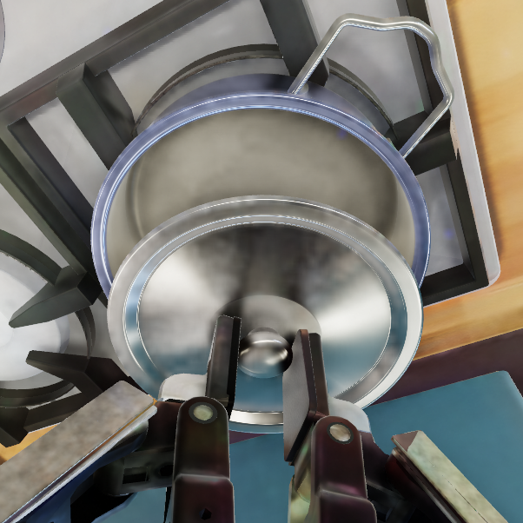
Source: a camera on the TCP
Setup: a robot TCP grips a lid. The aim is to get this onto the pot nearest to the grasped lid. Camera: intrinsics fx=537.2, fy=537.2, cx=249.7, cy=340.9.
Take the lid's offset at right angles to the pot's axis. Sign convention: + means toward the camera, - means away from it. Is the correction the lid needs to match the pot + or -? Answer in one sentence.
The correction is +.

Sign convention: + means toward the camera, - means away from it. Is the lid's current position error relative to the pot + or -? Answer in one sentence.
The error is -.

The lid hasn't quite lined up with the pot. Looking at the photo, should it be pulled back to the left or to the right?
It should be pulled back to the left.

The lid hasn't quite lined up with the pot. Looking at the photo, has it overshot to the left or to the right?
It has overshot to the right.

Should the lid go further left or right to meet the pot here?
left
